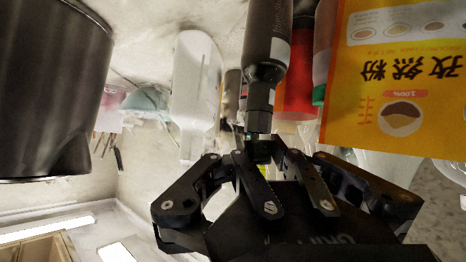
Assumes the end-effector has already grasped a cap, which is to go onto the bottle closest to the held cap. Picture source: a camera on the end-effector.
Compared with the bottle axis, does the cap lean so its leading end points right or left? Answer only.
left
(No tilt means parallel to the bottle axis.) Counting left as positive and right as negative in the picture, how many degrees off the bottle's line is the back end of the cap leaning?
-7°
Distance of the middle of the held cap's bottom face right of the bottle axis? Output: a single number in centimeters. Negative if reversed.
-0.2
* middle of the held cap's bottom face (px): (254, 140)
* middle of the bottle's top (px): (257, 132)
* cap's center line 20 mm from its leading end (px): (255, 159)
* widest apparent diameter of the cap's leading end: 32 px
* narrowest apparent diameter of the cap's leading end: 2 px
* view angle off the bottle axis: 85°
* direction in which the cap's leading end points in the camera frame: [-0.02, -0.99, 0.11]
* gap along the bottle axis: 0.9 cm
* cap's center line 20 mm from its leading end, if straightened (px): (253, 159)
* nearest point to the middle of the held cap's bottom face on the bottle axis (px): (256, 140)
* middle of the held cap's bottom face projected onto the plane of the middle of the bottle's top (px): (255, 132)
